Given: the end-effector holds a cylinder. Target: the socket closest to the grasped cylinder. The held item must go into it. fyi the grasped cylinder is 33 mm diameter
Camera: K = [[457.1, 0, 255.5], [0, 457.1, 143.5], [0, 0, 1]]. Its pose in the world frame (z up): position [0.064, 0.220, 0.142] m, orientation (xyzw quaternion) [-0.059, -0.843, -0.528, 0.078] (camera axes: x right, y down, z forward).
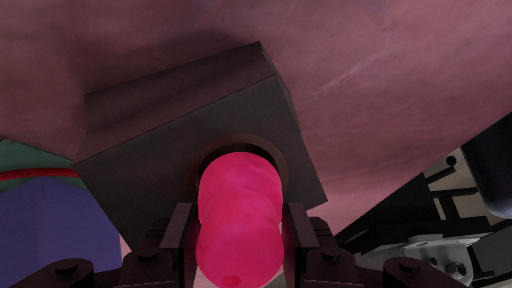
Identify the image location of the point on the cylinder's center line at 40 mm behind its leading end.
[239, 247]
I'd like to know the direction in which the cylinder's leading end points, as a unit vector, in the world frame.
[-0.11, 0.64, -0.76]
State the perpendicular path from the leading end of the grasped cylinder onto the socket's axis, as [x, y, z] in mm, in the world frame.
[0.5, 1.4, 1.1]
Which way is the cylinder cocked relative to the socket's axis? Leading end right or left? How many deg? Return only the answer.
right, 6°
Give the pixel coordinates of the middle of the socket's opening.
[238, 180]
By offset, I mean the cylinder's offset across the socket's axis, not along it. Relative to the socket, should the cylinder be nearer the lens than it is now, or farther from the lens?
Farther
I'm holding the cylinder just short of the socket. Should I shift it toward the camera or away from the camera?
I should shift it away from the camera.
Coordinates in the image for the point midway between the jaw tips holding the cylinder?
[240, 236]
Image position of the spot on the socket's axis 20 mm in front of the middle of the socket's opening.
[243, 206]
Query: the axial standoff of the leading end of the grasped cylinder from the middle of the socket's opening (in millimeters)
7.8 mm
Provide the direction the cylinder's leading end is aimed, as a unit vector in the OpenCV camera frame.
[-0.03, -0.42, 0.91]
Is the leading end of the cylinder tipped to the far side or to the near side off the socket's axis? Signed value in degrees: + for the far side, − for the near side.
1
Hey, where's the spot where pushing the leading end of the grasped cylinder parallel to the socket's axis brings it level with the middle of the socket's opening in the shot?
[238, 177]
